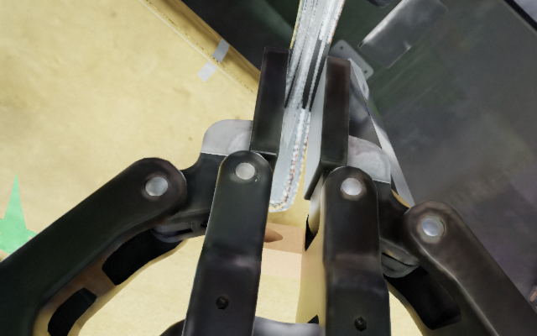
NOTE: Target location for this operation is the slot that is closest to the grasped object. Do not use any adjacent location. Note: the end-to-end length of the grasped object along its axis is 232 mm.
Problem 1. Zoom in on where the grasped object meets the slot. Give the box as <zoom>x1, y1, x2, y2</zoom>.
<zoom>100, 60, 350, 310</zoom>
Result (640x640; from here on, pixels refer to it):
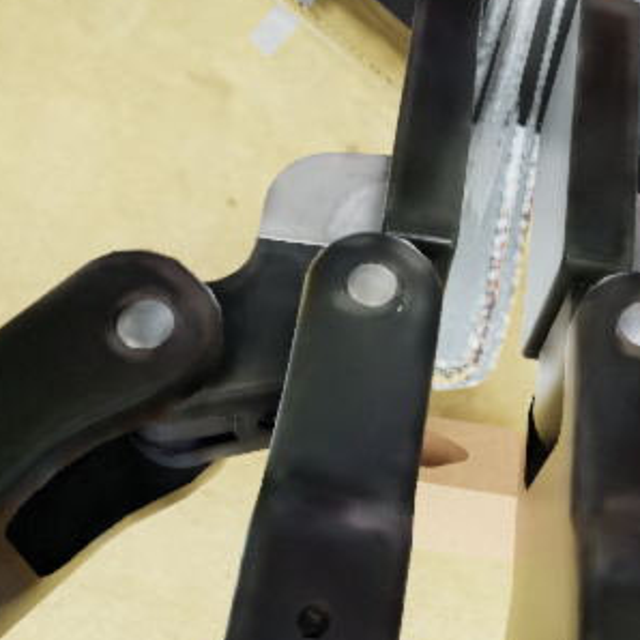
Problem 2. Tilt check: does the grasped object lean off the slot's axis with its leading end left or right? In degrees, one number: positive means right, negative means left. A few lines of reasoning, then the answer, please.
Leading end at (426, 384)
50 mm back along its center line: (482, 181)
If it were straight, that would be at (482, 179)
The difference has a component of 0.2 px left
At about 7.37 px/mm, that's 0.2 / 7.37 = 0.0 mm
Its back end leans asin(0.0 / 50) = 0° that way
Final answer: 0
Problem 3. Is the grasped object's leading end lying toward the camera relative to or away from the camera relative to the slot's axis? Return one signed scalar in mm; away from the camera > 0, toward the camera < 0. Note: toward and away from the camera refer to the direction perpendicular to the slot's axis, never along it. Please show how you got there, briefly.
Leading end at (426, 384), slot at (415, 446)
Gap along the axis ≈ 31.8 mm
Pushed straight in, it lands at (401, 474)
Its miss has a component of 30.1 px toward the camera
Scale that way ≈ 4.4 px/mm
Offset = 30.1 / 4.4 = 6.8 mm
Final answer: -6.8
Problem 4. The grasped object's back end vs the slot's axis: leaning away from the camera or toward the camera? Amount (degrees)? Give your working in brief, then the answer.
Leading end at (426, 384)
50 mm back along its center line: (482, 181)
If it were straight, that would be at (482, 179)
The difference has a component of 1.4 px toward the camera
At about 5.07 px/mm, that's 1.4 / 5.07 = 0.3 mm
Its back end leans asin(0.3 / 50) = 0° that way
Final answer: 0 deg
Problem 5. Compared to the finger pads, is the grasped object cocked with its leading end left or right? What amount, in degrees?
Left, 1 deg
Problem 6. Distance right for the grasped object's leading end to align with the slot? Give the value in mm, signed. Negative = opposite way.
1.1
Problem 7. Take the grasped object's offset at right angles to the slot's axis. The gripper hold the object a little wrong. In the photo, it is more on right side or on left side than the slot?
Left side
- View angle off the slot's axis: 32 deg
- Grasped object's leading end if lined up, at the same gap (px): (441, 355)
